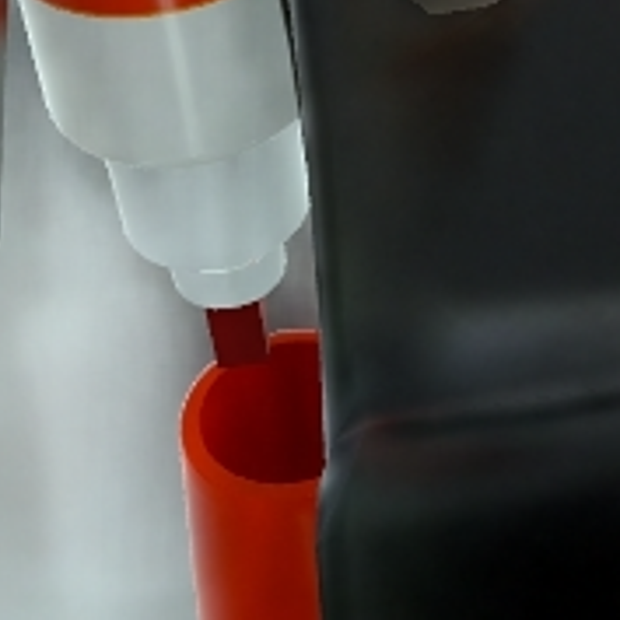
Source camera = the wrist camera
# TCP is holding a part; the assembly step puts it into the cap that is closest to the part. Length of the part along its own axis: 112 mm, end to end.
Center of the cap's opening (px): [291, 410]
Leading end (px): [243, 347]
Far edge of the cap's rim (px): [278, 344]
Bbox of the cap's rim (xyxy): [200, 342, 383, 483]
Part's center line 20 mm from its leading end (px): [191, 90]
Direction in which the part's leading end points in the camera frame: [0.12, 0.86, 0.50]
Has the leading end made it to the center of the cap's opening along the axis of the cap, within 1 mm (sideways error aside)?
No
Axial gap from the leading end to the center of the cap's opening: 9.9 mm
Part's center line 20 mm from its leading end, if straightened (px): [193, 92]
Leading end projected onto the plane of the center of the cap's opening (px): [265, 459]
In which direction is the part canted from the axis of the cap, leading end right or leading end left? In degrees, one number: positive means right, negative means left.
0.3
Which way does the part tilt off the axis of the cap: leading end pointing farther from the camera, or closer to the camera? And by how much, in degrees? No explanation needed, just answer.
Closer, 0.5 degrees
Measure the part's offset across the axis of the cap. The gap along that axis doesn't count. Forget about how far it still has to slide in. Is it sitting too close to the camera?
Yes
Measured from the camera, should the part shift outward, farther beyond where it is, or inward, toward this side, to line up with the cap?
Outward
